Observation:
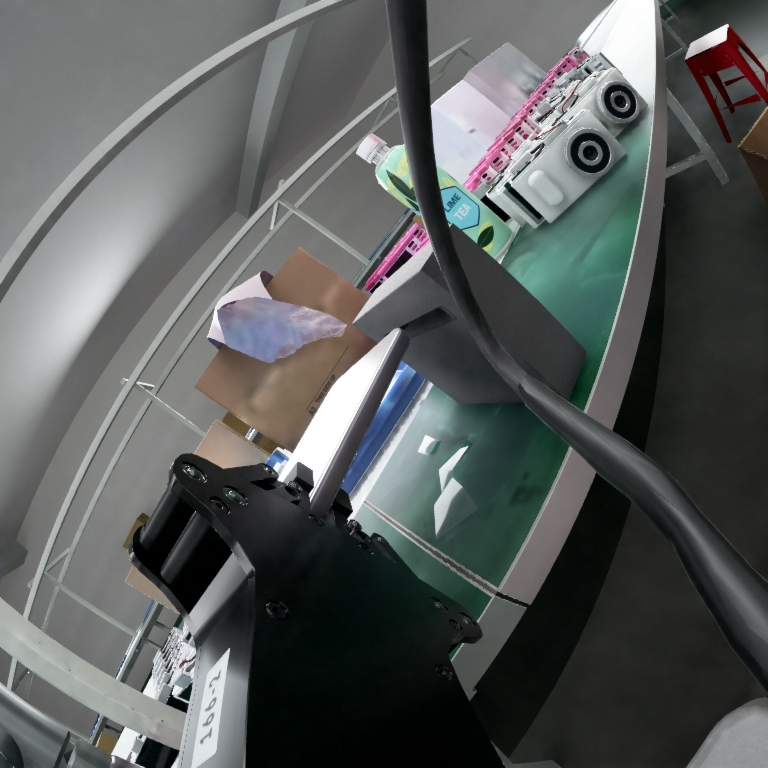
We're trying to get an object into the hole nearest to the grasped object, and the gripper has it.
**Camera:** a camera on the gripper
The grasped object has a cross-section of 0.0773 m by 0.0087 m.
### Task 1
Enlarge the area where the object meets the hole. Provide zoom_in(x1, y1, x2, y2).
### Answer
zoom_in(240, 240, 550, 550)
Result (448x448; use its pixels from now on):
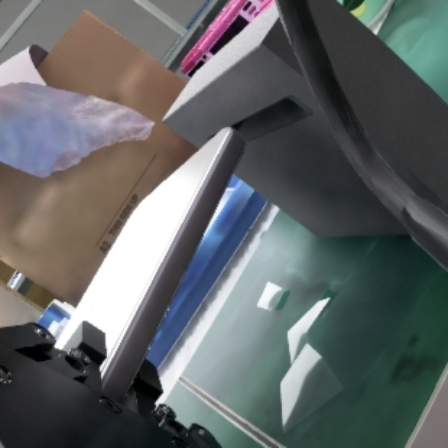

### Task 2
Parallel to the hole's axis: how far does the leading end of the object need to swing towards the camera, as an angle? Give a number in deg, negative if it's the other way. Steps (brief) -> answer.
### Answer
If it were straight, the object would be seen about 74° from end-on
It's seen about 50° from end-on
Its rear end leans 74 - 50 = 24° towards the camera, so its leading end points away from the camera
Answer: +24

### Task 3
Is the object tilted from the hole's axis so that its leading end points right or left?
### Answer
Left

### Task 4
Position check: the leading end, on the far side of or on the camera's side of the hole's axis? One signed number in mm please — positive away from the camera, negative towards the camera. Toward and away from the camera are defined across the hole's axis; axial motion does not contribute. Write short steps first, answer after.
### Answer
Leading end at [188, 173], hole at [251, 127]
Gap along the axis ≈ 29.3 mm
Pushed straight in, it lands at [226, 114]
Its miss has a component of 2.7 px away from the camera
Scale that way ≈ 0.97 px/mm
Offset = 2.7 / 0.97 = 2.8 mm
Answer: +2.8

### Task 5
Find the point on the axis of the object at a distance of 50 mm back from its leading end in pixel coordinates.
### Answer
[132, 273]

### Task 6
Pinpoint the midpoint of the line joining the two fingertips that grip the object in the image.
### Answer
[100, 367]

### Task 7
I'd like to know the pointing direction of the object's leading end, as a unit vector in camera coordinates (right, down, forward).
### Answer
[0.35, -0.71, 0.61]

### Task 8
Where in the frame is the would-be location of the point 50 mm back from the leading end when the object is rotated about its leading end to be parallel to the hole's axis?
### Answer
[118, 282]
